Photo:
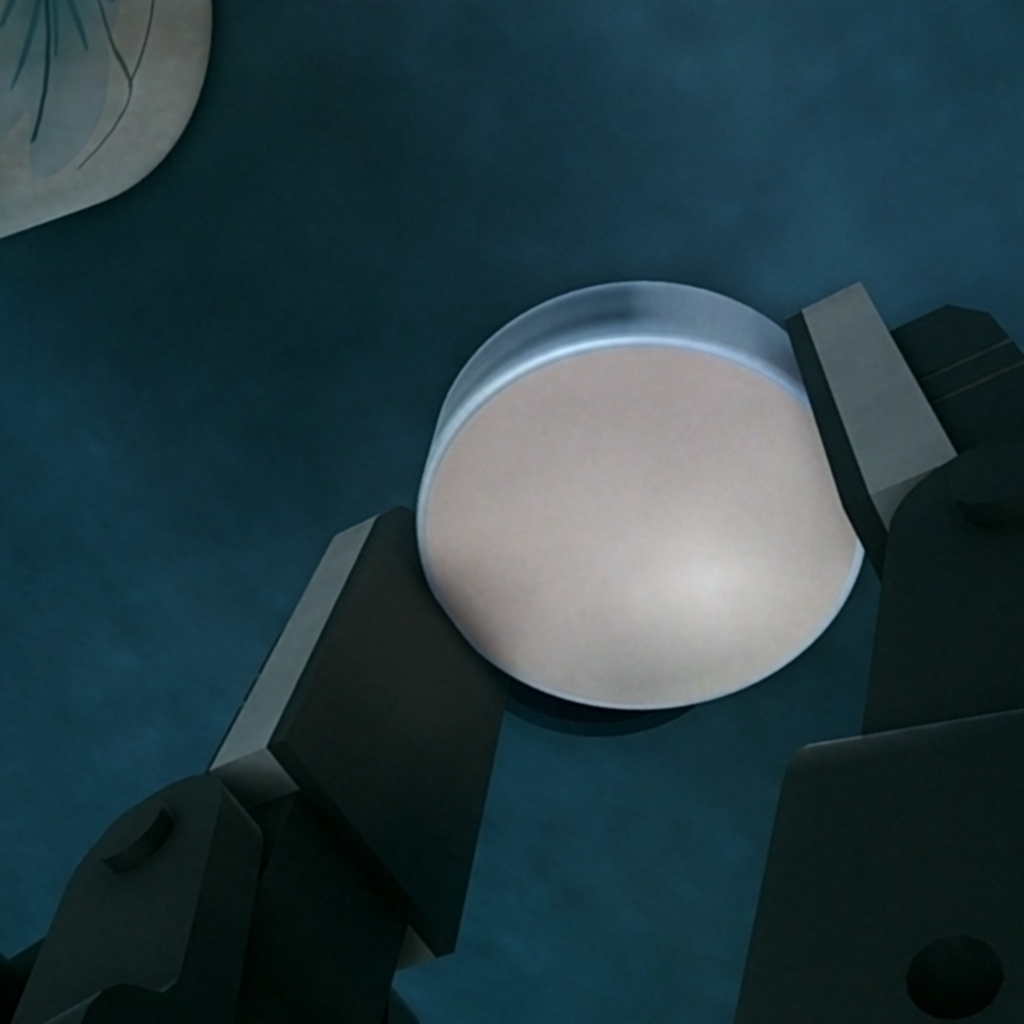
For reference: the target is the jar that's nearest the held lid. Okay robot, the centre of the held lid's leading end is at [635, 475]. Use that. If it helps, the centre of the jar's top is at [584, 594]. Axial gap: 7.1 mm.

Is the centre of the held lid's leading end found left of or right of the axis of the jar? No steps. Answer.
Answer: Right
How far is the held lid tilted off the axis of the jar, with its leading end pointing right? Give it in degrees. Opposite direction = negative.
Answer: -10
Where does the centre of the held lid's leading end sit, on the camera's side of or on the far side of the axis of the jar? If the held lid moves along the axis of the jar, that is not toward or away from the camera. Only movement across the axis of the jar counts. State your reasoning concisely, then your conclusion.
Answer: Leading end at [635, 475], jar at [584, 594]
Gap along the axis ≈ 7.1 mm
Pushed straight on, it lands at [642, 454]
Its miss has a component of 150.6 px towards the camera
Scale that way ≈ 8.73 px/mm
Offset = 150.6 / 8.73 = 17.3 mm
Final answer: Camera's side
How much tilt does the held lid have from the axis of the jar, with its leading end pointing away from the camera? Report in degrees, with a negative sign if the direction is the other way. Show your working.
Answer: If it were straight, the held lid would be seen about 19° from end-on
It's seen about 30° from end-on
Its back end leans 30 - 19 = 11° away from the camera, so its leading end points towards the camera
Final answer: -11
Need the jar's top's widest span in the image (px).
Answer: 329 px
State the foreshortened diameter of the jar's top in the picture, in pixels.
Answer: 293 px
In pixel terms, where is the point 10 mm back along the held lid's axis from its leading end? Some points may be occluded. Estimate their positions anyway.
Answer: [637, 531]
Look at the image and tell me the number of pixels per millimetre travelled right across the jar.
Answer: 9.2
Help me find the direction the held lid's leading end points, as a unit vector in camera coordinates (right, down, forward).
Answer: [0.07, -0.53, 0.84]
